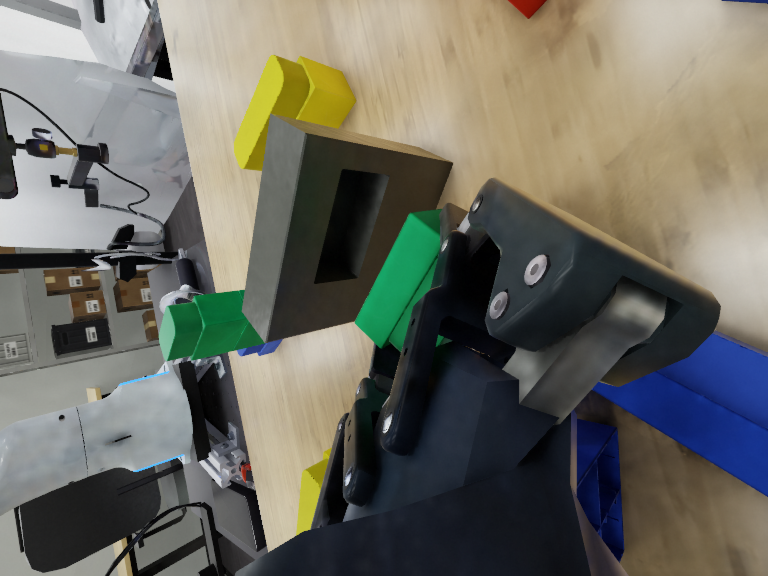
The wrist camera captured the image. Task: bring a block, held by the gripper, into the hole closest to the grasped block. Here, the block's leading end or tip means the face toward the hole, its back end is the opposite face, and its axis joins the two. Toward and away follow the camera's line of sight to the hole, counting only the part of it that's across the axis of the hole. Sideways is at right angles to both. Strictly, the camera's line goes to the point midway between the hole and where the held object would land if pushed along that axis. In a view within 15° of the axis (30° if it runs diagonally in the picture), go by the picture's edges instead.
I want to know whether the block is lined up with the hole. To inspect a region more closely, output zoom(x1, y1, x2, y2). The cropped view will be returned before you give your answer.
zoom(220, 100, 510, 390)
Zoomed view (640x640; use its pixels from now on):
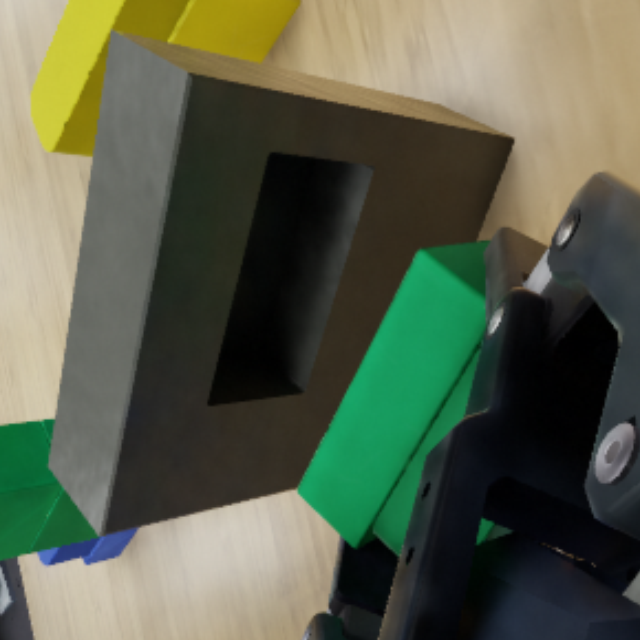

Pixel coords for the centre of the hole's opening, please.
[289, 288]

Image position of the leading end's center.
[394, 369]

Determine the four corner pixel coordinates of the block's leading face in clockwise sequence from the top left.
[418, 247], [500, 237], [377, 455], [294, 493]

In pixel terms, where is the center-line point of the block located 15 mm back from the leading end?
[445, 412]

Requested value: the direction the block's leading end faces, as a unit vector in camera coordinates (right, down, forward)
[-0.69, -0.62, 0.36]

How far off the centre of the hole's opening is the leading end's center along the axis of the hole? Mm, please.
39 mm

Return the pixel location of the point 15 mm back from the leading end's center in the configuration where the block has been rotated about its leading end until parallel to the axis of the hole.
[443, 405]

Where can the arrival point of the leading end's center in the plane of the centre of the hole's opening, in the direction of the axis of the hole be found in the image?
[287, 288]

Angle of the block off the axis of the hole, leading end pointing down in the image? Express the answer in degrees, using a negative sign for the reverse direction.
-3.1

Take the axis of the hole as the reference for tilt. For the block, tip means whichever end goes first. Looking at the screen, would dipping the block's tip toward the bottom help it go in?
Yes

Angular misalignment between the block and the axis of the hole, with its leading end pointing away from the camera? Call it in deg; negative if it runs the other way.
-12.9

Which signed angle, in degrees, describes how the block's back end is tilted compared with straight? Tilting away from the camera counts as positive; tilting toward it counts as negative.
+12.9°

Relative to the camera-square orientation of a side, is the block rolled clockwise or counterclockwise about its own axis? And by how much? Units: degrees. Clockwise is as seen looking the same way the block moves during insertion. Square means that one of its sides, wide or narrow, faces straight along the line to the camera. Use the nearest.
Counterclockwise, 30.5°
